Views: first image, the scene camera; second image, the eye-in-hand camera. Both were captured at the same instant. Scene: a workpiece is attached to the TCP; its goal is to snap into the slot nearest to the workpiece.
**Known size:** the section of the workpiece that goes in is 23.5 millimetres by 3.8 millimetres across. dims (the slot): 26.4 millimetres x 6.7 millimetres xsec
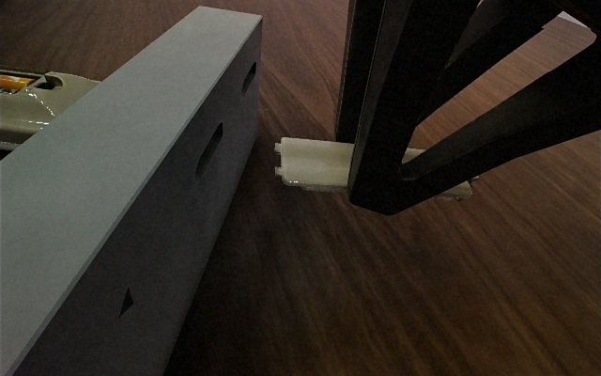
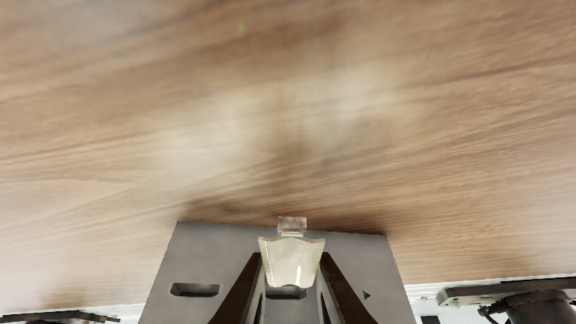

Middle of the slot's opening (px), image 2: x=285, y=292
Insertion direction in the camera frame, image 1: [-0.99, -0.16, 0.01]
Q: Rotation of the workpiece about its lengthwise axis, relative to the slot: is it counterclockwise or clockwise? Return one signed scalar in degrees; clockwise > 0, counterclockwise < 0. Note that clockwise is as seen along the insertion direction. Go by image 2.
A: +2
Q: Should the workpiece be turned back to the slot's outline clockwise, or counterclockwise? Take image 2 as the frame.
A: counterclockwise
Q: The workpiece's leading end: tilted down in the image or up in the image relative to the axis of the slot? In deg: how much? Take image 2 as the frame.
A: 1° down
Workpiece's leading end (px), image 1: x=275, y=159
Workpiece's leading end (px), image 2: x=290, y=284
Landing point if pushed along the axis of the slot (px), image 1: x=210, y=149
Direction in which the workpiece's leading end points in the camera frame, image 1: [-0.99, -0.07, -0.13]
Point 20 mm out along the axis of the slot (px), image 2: x=290, y=283
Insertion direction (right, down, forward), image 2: [-0.17, 0.68, 0.71]
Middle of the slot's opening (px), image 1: x=210, y=149
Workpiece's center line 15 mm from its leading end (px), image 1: x=325, y=163
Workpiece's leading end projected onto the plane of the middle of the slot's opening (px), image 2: x=284, y=292
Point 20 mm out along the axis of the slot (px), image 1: x=277, y=160
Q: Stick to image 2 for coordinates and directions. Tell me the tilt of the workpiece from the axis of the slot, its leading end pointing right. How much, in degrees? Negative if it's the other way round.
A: +9
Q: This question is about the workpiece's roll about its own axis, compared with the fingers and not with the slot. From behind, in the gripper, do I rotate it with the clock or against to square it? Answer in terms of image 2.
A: against
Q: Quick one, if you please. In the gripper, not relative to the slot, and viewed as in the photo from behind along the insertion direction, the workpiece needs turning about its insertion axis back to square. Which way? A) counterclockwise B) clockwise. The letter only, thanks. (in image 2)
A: A
